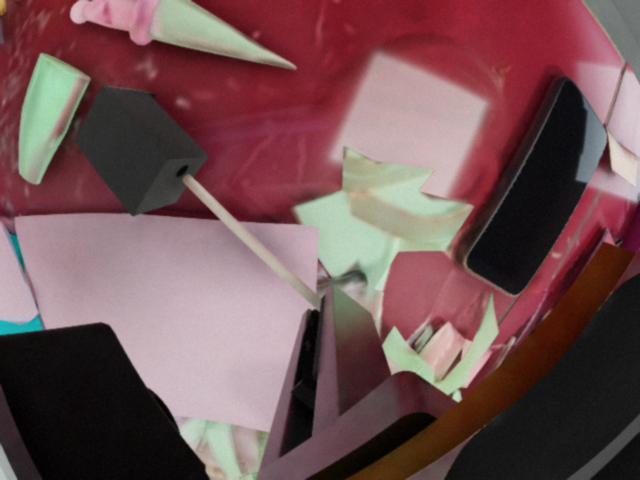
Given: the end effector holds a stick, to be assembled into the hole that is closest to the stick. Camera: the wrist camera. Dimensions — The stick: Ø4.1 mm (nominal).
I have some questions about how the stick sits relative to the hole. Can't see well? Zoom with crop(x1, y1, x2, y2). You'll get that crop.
crop(140, 130, 240, 230)
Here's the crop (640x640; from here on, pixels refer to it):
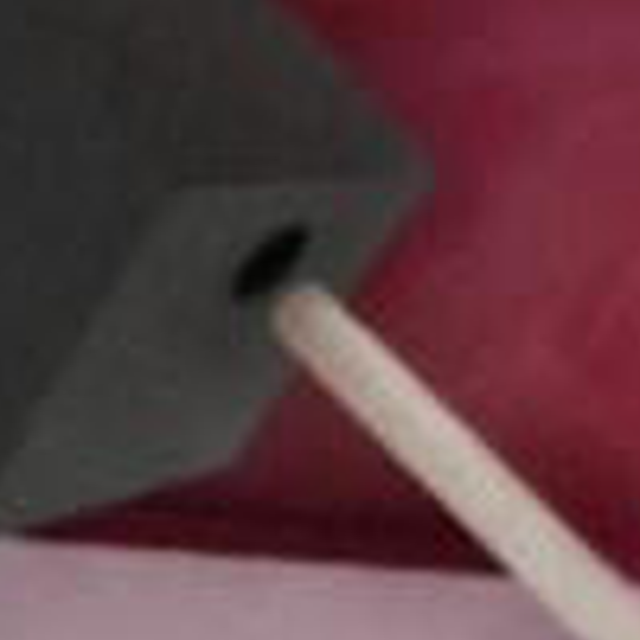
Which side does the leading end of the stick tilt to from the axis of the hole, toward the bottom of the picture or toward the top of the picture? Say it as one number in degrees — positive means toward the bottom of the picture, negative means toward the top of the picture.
1
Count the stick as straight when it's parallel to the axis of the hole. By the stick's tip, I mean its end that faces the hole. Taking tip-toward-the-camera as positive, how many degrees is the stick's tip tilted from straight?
-9 degrees
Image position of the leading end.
[294, 305]
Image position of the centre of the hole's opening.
[270, 263]
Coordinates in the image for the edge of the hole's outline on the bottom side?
[233, 299]
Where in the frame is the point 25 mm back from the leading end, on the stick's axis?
[544, 553]
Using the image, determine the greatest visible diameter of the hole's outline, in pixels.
102 px
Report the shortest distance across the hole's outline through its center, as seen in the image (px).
38 px
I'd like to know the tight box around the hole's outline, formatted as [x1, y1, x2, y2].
[231, 224, 308, 301]
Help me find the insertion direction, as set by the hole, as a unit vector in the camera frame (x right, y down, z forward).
[-0.71, -0.70, -0.07]
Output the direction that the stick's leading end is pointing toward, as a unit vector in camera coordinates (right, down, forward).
[-0.74, -0.66, 0.08]
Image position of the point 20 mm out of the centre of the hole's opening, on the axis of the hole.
[469, 472]
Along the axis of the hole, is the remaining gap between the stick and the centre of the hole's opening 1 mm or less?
No
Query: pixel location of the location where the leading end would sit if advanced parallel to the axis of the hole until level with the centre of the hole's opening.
[263, 272]
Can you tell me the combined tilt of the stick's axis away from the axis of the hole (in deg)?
9°
